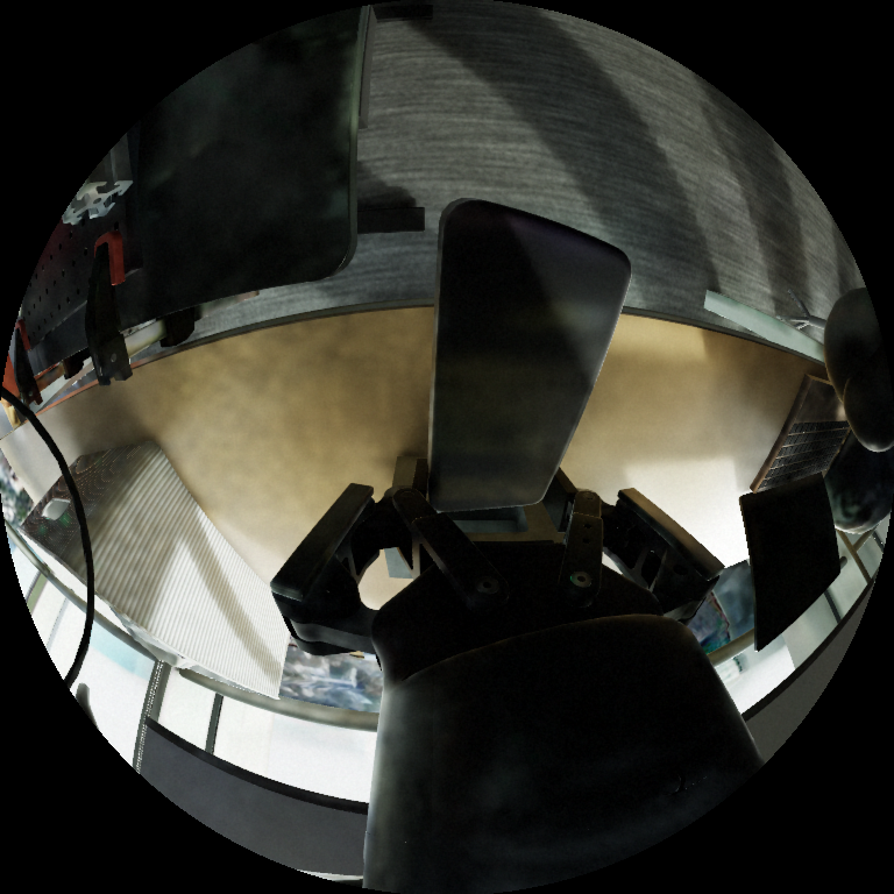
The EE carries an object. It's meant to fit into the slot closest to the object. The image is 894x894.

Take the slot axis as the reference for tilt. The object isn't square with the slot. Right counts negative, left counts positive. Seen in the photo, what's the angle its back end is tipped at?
-2°
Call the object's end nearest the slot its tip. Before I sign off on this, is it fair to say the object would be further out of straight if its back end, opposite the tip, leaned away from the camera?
No
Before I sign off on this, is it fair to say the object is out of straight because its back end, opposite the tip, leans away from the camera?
No
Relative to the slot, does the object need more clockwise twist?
Yes.
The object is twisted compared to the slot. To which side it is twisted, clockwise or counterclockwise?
Counterclockwise
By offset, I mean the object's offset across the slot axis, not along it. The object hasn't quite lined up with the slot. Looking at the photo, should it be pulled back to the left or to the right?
It should be pulled back to the left.
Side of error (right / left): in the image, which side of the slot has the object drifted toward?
Right
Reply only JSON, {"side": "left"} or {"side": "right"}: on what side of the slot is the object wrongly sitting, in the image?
{"side": "right"}
